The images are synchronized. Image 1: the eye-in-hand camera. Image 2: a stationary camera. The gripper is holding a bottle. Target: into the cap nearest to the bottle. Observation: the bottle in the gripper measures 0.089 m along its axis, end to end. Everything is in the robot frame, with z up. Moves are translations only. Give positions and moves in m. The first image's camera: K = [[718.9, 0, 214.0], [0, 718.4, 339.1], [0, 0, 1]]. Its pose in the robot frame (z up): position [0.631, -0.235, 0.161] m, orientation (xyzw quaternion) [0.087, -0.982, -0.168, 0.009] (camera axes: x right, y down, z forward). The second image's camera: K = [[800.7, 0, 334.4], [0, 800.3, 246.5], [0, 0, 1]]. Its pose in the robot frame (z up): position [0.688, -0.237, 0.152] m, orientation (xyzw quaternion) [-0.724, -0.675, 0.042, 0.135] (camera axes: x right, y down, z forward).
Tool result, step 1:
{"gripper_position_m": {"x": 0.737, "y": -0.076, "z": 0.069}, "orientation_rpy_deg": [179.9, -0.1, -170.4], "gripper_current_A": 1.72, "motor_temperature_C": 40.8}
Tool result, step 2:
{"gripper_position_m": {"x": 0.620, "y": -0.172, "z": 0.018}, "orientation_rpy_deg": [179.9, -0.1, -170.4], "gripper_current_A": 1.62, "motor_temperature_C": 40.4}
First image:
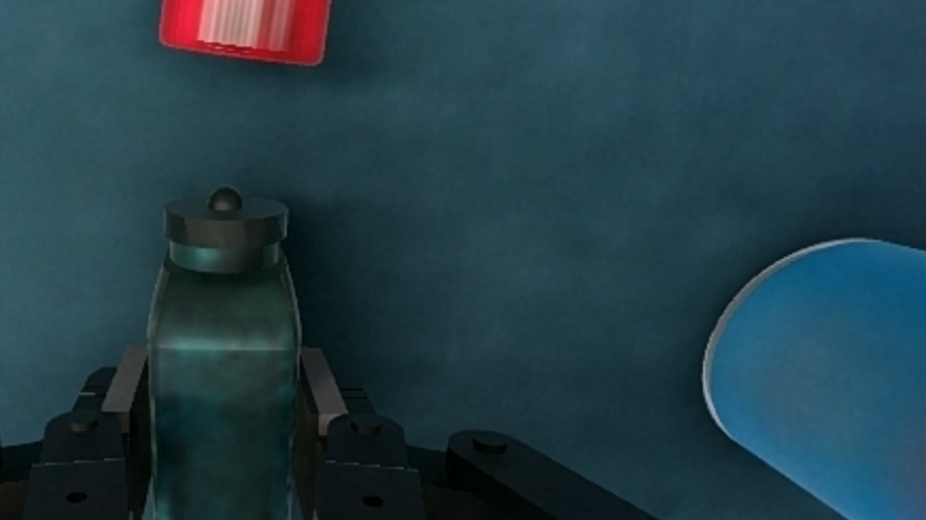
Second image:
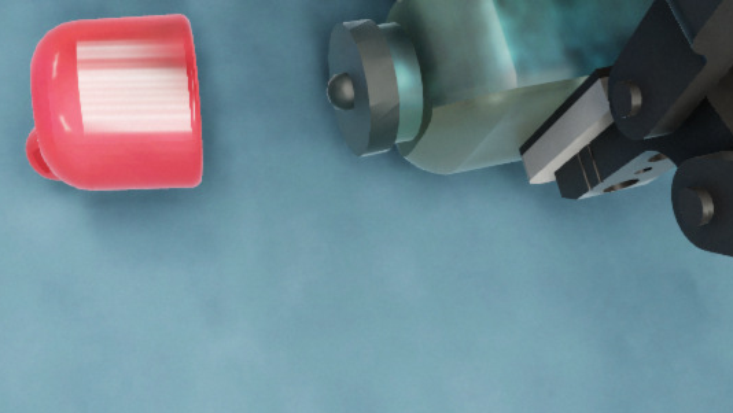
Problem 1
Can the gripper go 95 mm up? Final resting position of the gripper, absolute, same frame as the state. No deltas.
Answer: {"x": 0.620, "y": -0.172, "z": 0.113}
